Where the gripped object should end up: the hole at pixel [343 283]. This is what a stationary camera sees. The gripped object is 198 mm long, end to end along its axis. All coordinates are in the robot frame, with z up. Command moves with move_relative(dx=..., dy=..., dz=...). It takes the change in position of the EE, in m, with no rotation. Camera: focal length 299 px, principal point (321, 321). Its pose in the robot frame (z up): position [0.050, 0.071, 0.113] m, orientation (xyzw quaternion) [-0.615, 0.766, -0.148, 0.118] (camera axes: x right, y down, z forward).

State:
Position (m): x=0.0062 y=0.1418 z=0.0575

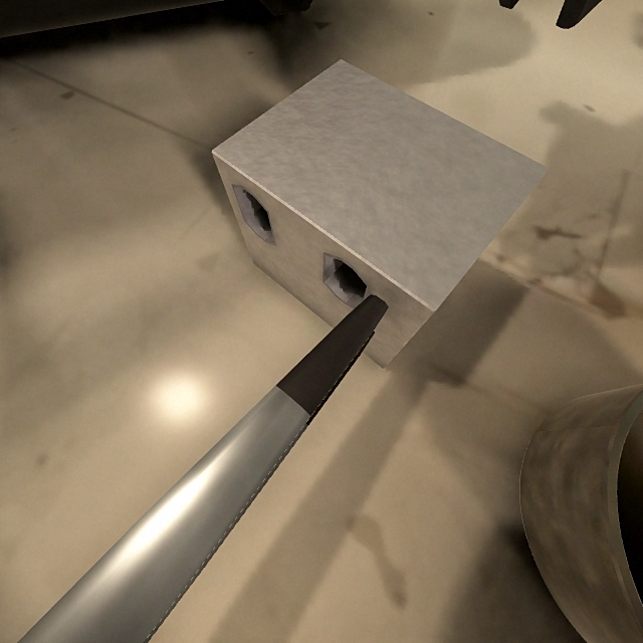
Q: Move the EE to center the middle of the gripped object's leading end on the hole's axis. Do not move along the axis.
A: move_relative(dx=0.0101, dy=0.0074, dz=-0.0038)
